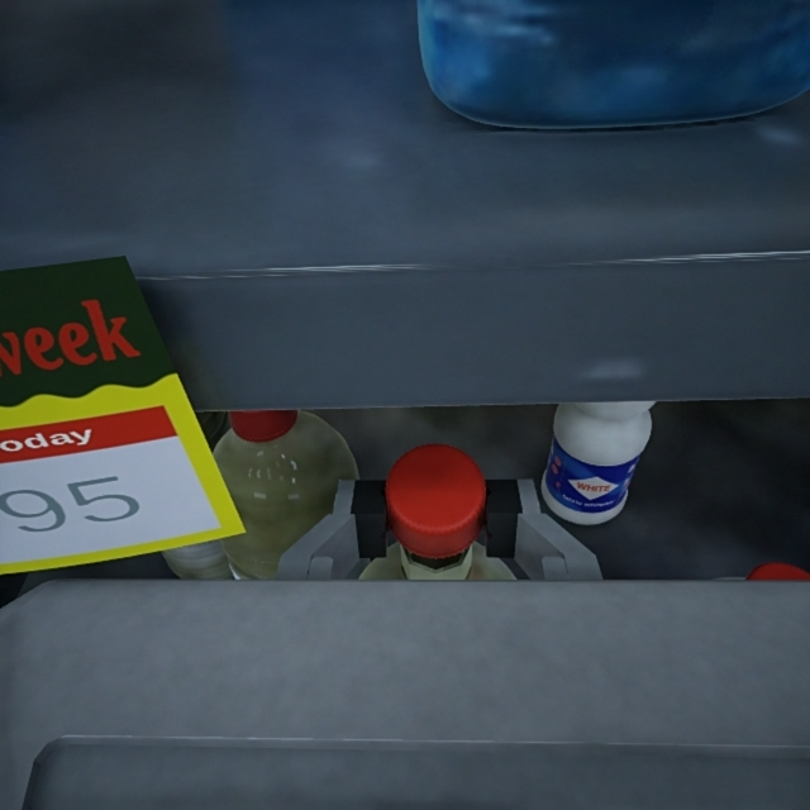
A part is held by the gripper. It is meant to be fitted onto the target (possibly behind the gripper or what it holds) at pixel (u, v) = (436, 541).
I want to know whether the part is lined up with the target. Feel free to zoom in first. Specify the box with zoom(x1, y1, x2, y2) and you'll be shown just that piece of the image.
zoom(310, 430, 570, 690)
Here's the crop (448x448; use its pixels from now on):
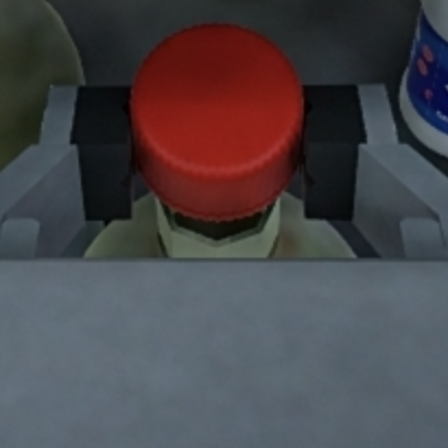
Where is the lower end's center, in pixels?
x=216, y=139
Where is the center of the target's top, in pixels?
x=218, y=192
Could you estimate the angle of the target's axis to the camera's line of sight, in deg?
33
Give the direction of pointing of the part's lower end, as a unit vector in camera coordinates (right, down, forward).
[0.05, 0.54, 0.84]
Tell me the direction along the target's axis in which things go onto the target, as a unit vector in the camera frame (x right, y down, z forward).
[0.05, 0.71, 0.70]
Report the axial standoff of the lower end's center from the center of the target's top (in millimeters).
27.6
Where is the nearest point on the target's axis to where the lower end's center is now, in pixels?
x=216, y=109
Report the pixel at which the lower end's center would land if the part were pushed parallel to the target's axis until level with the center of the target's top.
x=218, y=221
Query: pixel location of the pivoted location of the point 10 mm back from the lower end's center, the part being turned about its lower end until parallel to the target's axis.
x=216, y=105
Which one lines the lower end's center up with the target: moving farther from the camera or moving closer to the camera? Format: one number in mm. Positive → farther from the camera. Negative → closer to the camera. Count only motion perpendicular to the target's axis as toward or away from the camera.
+6.7
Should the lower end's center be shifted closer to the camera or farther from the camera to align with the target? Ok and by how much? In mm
6.7 mm farther
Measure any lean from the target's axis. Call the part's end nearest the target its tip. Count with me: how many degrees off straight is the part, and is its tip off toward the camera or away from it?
13 degrees, away from the camera.
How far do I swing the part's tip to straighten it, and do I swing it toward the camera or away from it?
13°, toward the camera
